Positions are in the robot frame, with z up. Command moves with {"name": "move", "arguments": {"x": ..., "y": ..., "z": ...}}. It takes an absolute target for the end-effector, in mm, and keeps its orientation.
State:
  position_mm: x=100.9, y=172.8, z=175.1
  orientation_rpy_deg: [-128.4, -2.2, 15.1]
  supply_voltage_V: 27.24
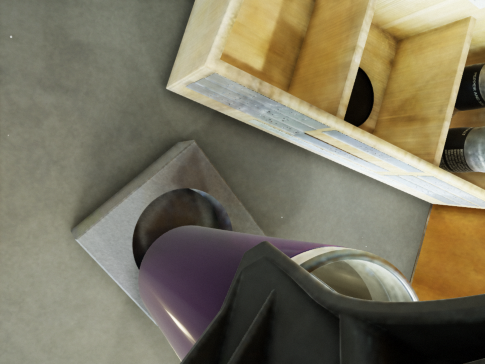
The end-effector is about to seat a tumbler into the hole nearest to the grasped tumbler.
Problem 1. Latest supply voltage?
27.24 V
